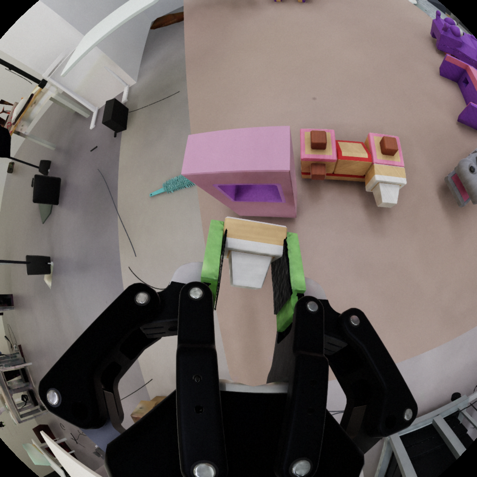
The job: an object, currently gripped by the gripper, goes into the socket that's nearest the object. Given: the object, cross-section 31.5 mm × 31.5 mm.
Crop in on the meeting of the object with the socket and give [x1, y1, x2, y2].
[140, 90, 360, 310]
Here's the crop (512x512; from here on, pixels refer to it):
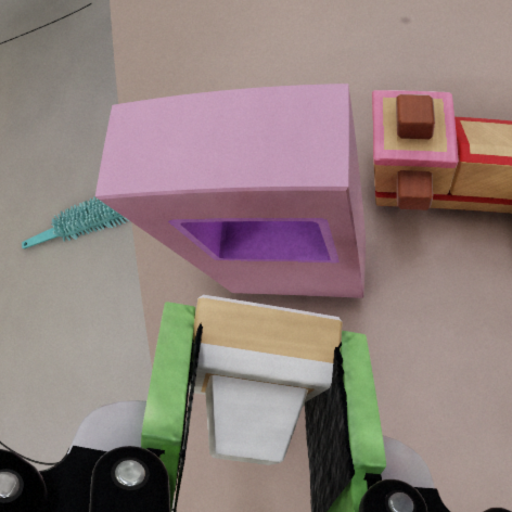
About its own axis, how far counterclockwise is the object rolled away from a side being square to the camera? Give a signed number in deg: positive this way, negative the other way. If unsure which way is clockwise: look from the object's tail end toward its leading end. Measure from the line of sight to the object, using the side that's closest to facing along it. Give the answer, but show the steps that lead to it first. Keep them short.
Across its leading end, its midline runs from [195, 316] to [324, 336]
Square to the camera, that would run from [196, 318] to [325, 334]
So it's rolled about 7° clockwise
Answer: -7
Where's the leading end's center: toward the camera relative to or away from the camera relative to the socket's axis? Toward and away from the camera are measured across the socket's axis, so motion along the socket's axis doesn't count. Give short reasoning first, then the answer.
Leading end at [261, 326], socket at [261, 242]
Gap along the axis ≈ 27.2 mm
Pushed straight in, it lands at [269, 218]
Its miss has a component of 24.2 px toward the camera
Scale that way ≈ 1.13 px/mm
Offset = 24.2 / 1.13 = 21.4 mm
Answer: toward
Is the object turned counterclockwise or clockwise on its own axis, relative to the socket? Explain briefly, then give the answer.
Across its leading end, its midline runs from [195, 316] to [324, 336]
Matched to the socket, that would run from [199, 323] to [326, 329]
So it's rolled about 21° clockwise
Answer: clockwise
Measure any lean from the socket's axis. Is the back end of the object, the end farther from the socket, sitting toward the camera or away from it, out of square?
Toward the camera
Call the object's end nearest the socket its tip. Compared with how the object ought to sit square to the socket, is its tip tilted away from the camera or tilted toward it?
Away from the camera
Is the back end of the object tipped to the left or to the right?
left
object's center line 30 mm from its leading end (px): [245, 451]
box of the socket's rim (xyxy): [178, 221, 331, 260]
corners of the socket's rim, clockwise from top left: [178, 222], [317, 221], [331, 260], [220, 258]
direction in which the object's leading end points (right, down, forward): [0.13, -0.95, 0.27]
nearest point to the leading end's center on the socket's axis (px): [254, 335]
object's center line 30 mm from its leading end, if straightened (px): [250, 451]
